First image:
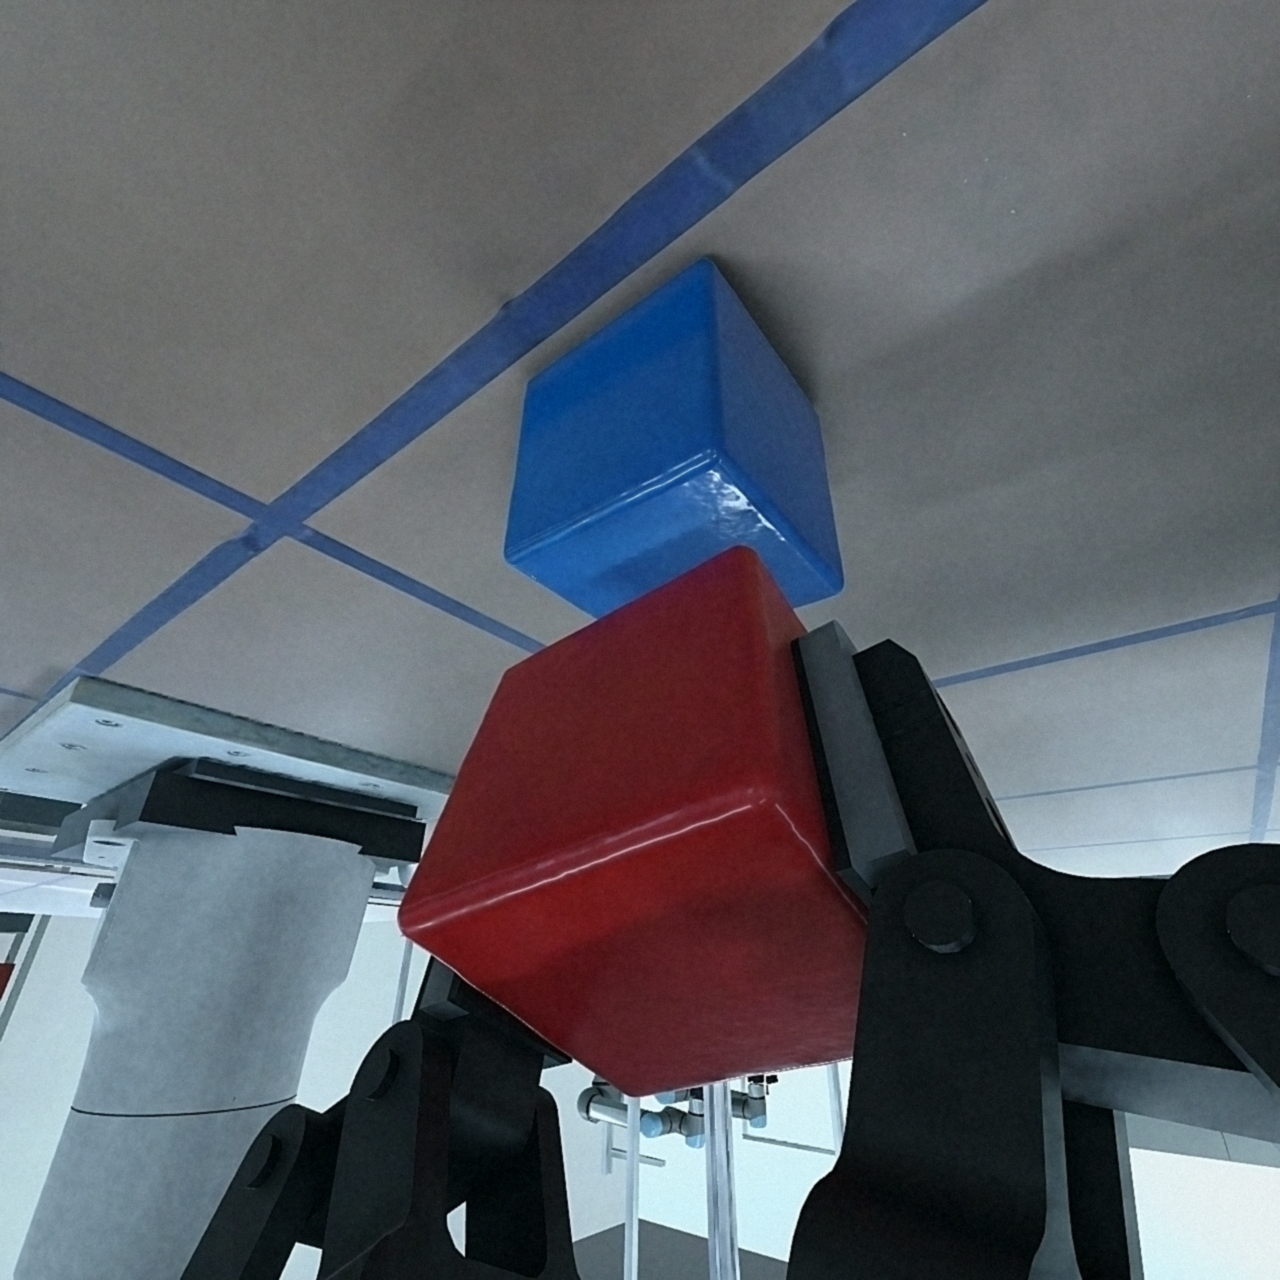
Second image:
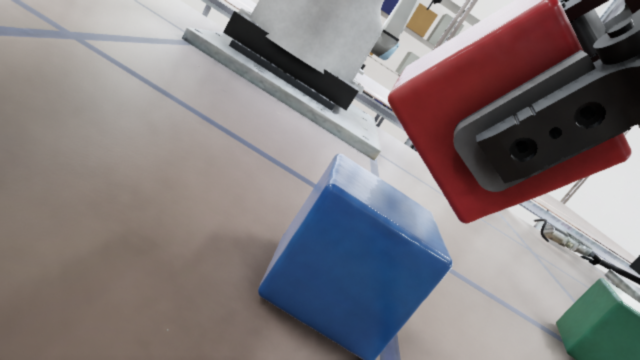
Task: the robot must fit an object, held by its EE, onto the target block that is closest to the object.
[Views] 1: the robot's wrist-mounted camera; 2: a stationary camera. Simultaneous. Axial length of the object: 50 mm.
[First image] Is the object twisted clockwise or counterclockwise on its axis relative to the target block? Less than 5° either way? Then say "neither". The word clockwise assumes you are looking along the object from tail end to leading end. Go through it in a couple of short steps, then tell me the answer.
Across its leading end, its midline runs from (584, 754) to (820, 649)
Matched to the target block, that would run from (587, 757) to (817, 645)
So it's rolled about 2° clockwise
Answer: neither
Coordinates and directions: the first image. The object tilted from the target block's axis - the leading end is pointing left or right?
Right
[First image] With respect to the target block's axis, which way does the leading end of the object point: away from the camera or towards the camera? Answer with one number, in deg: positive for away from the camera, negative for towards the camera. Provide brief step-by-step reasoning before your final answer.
If it were straight, the object would be seen about 68° from end-on
It's seen about 40° from end-on
Its tail end leans 68 - 40 = 28° towards the camera, so its leading end points away from the camera
Answer: +28
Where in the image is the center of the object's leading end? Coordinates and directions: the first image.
(692, 706)
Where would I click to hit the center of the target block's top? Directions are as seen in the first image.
(677, 582)
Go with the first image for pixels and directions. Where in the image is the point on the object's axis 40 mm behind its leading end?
(683, 911)
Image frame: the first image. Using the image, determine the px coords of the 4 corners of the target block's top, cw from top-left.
(498, 567), (717, 457), (847, 596), (654, 658)
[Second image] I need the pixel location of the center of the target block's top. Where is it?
(389, 198)
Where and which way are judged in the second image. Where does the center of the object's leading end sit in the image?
(428, 140)
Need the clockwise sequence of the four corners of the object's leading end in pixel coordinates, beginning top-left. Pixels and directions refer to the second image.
(401, 70), (460, 170), (461, 228), (382, 97)
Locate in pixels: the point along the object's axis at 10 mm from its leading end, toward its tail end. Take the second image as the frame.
(454, 127)
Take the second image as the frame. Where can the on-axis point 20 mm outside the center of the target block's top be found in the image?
(420, 155)
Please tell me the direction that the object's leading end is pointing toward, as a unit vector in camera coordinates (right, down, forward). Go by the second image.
[-0.79, 0.42, 0.44]
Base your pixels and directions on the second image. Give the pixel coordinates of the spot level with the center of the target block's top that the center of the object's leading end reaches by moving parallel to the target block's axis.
(386, 198)
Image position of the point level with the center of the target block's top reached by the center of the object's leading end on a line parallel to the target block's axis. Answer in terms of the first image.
(690, 582)
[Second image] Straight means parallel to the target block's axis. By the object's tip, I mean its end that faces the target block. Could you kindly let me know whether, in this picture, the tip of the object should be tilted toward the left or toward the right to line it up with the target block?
The tip should be tilted toward the right.
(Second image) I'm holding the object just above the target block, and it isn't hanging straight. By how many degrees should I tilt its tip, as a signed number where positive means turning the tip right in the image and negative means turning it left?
27°
